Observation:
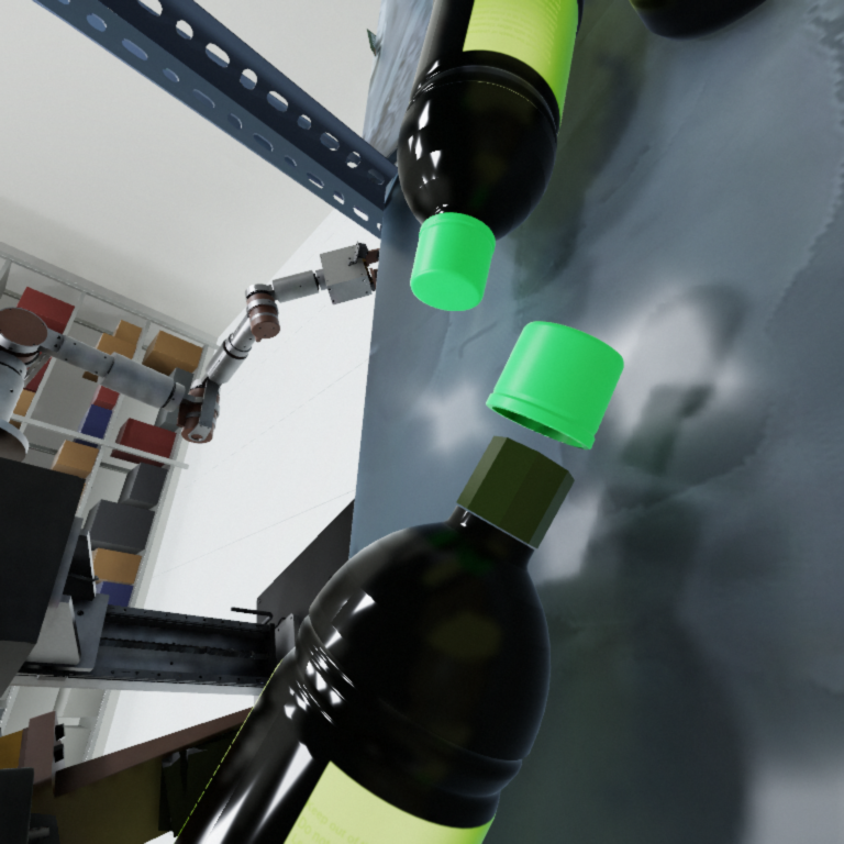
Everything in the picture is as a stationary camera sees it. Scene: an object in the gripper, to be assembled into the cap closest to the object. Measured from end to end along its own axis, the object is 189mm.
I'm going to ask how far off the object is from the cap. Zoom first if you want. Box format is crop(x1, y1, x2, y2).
crop(280, 330, 720, 770)
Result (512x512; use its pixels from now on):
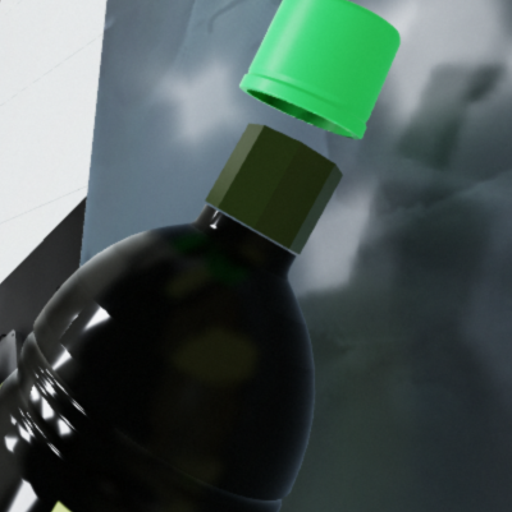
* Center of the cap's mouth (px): [298, 112]
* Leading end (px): [295, 148]
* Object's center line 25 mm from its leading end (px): [244, 241]
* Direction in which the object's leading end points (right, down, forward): [0.50, -0.86, 0.11]
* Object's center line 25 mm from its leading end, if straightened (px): [251, 243]
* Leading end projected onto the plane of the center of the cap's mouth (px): [308, 119]
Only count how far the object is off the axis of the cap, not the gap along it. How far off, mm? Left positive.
-3 mm
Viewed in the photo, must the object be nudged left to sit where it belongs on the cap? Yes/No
Yes
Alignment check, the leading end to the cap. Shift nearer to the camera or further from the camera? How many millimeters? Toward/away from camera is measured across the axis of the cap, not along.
Unclear from this view: probably between 15 mm nearer and 2 mm nearer. A closer look or another angle would help.
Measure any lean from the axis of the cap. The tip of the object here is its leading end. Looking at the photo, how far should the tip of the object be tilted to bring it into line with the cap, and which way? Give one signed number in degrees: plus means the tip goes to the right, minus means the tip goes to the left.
-4°
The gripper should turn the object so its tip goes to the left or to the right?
So the tip goes to the left.
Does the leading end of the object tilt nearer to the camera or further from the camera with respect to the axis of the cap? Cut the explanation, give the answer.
Further
